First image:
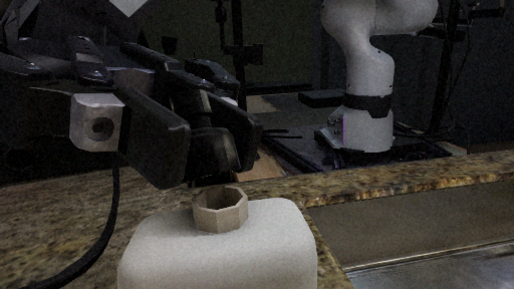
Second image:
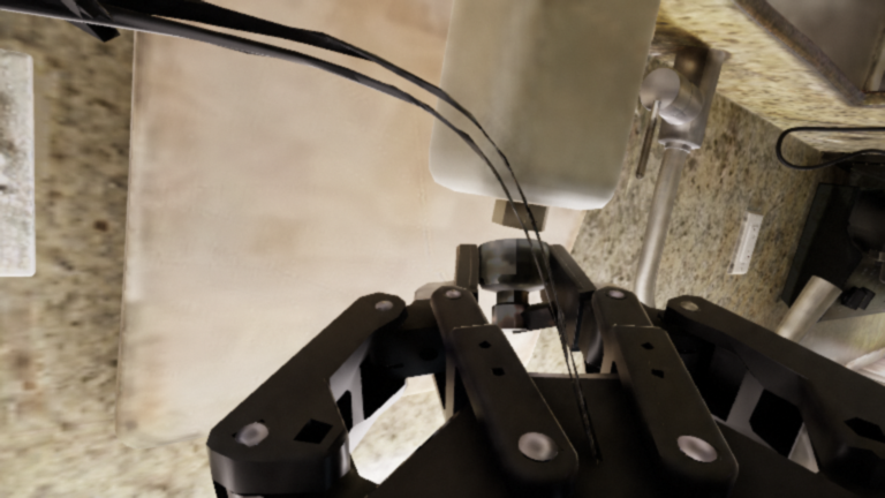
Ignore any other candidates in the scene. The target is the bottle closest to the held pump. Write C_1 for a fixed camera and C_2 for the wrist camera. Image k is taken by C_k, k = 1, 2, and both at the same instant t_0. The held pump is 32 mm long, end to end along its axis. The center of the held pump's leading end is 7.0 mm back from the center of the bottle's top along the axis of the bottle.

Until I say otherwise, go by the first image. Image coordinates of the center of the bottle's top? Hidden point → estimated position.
(219, 197)

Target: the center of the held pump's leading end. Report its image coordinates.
(209, 177)

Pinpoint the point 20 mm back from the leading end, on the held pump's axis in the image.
(195, 123)

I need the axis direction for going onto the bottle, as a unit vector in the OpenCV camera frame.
[0.04, 0.94, 0.32]

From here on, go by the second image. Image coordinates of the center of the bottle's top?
(517, 226)

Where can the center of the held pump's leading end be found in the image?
(513, 246)

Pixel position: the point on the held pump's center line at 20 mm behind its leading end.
(512, 300)

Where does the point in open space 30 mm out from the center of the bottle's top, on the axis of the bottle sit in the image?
(501, 303)

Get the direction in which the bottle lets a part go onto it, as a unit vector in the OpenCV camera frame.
[0.18, -0.97, -0.17]

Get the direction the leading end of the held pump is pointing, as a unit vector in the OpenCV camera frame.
[0.05, -0.97, 0.23]

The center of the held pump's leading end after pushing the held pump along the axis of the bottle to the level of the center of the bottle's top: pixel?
(516, 227)

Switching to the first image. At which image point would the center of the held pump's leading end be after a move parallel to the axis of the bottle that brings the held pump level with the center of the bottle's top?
(211, 195)

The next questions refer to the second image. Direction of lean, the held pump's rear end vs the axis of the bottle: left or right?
Right

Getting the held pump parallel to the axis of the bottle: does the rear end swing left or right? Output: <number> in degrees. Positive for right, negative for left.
-11

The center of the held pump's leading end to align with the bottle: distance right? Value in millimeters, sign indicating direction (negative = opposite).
0

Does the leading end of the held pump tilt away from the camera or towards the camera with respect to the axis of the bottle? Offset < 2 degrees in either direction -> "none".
Away

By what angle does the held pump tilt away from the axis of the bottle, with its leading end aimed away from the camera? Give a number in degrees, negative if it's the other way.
22

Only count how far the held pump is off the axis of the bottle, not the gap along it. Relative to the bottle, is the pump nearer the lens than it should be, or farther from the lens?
Nearer

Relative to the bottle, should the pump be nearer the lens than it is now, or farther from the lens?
Farther

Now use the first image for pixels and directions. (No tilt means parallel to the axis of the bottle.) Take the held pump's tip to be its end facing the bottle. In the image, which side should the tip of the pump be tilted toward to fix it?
Left

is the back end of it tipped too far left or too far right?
left
